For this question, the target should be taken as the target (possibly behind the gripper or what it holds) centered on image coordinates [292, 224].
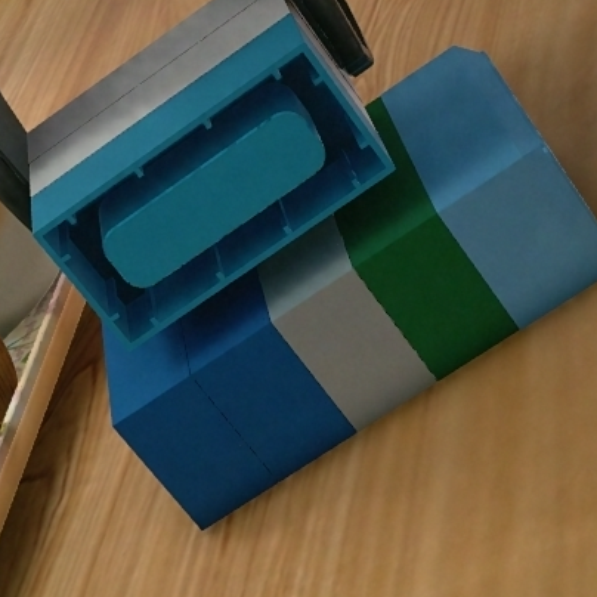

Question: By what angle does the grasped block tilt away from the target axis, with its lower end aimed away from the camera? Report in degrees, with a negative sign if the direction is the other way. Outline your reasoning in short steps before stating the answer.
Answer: If it were straight, the grasped block would be seen about 67° from end-on
It's seen about 68° from end-on
Its rear end leans 68 - 67 = 1° away from the camera, so its lower end points towards the camera
=> -1
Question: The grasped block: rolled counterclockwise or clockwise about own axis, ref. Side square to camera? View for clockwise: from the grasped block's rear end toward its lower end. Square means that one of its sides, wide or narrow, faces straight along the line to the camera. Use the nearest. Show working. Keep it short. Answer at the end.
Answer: Across its lower end, its midline runs from (120, 291) to (370, 117)
Square to the camera, that would run from (122, 299) to (366, 111)
So it's rolled about 8° clockwise
=> Clockwise
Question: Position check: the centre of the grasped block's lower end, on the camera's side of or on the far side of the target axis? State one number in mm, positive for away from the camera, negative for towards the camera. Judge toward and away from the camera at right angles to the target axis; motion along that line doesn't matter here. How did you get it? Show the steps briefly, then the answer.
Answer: Lower end at (243, 205), target at (292, 224)
Gap along the axis ≈ 8.4 mm
Pushed straight on, it lands at (265, 234)
Its miss has a component of 8.6 px away from the camera
Scale that way ≈ 1.96 px/mm
Offset = 8.6 / 1.96 = 4.4 mm
=> 4.4
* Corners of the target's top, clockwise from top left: (96, 285), (459, 39), (530, 151), (110, 427)
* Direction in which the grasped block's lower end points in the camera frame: [0.58, 0.71, 0.40]
